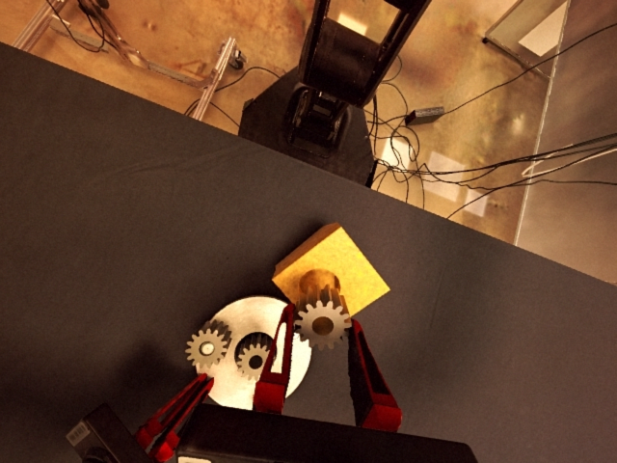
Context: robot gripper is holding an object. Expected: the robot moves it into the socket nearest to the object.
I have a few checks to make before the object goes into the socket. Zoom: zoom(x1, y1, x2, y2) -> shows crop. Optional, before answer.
zoom(250, 240, 380, 370)
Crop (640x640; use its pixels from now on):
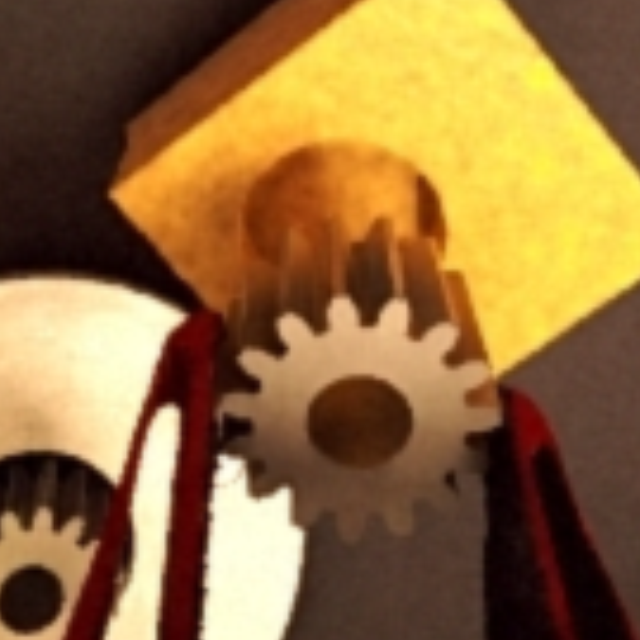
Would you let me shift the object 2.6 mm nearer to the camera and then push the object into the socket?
Not yet. That move goes the wrong way. Move the object 2.6 mm further from the camera. Then push it straight in.
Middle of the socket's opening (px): [342, 237]
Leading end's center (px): [350, 323]
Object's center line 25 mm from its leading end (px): [359, 421]
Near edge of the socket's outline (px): [334, 138]
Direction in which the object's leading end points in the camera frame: [0.01, -0.22, 0.98]
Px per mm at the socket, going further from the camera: 4.4
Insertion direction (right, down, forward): [0.01, -0.21, 0.98]
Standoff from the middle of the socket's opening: 35.8 mm
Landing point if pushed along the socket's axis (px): [342, 225]
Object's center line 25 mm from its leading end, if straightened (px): [358, 419]
